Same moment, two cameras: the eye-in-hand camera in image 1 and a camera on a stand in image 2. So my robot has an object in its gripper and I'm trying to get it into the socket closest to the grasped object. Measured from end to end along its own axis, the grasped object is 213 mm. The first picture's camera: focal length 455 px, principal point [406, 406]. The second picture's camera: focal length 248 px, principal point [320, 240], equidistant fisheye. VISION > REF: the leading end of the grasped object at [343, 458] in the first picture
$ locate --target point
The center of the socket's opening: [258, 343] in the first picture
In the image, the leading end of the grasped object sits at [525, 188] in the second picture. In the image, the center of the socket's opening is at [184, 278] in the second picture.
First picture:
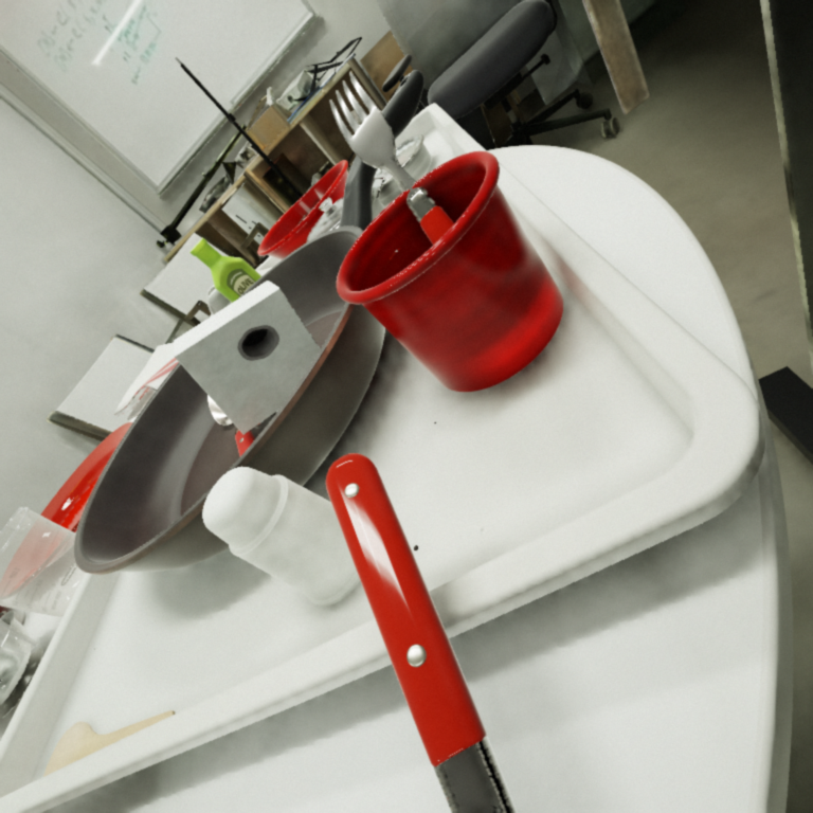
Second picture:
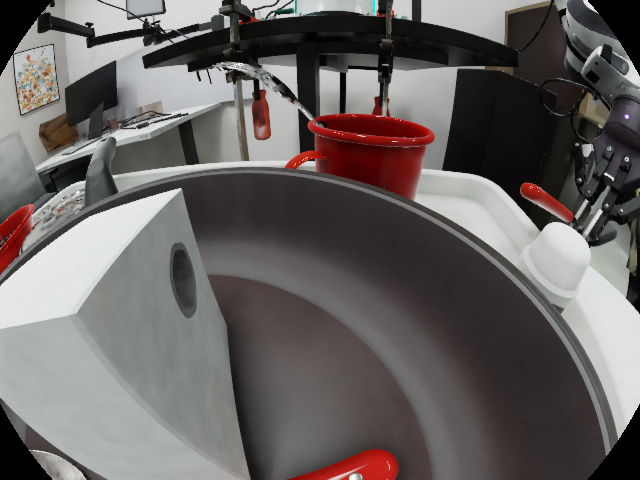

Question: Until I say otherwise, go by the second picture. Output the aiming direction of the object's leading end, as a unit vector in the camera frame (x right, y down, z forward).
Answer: [-0.96, -0.15, -0.22]
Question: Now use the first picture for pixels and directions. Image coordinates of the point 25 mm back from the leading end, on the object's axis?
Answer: [367, 518]
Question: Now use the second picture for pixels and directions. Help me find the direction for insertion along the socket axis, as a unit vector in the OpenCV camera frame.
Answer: [-0.93, 0.23, -0.28]
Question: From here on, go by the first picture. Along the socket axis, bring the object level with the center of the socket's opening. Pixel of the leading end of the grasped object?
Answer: [257, 339]
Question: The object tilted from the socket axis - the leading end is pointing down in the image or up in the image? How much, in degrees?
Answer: up, 22 deg
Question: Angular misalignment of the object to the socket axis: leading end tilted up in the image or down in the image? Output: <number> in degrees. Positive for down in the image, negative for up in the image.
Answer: -22
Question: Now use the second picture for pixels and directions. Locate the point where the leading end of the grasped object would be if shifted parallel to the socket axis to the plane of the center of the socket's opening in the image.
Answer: [182, 270]
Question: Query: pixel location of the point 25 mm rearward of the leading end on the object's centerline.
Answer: [540, 198]
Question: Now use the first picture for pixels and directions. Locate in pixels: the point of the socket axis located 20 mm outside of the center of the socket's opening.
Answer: [263, 349]
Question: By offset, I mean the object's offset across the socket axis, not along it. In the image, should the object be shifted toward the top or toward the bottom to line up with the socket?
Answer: Toward the bottom
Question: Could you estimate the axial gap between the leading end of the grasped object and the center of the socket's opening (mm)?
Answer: 190 mm
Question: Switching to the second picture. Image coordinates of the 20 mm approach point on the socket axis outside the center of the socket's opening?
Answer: [244, 263]
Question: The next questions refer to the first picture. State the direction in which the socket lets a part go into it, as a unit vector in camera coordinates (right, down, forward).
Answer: [-0.43, -0.34, 0.84]
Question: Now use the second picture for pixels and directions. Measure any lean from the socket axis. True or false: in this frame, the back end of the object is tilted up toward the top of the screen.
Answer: False
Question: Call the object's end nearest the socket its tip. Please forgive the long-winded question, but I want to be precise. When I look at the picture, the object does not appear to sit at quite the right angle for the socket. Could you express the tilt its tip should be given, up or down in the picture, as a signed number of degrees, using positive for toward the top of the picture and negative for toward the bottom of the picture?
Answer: -22°
